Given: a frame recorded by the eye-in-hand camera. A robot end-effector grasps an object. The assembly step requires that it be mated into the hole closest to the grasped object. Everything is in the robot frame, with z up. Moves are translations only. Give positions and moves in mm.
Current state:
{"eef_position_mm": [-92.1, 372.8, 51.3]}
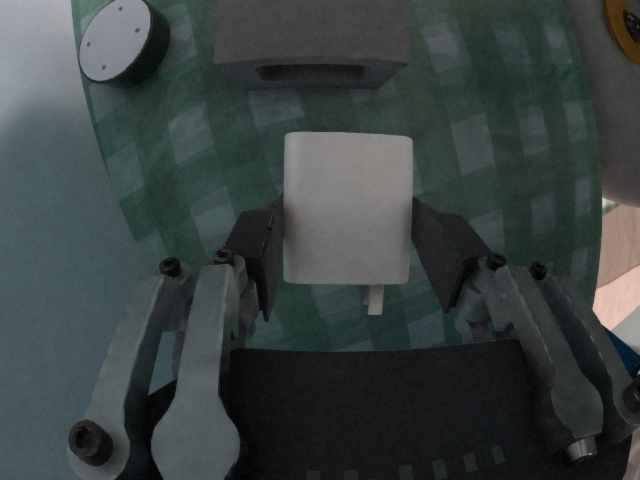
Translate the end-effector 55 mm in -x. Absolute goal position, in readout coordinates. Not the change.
[-147.1, 372.8, 51.3]
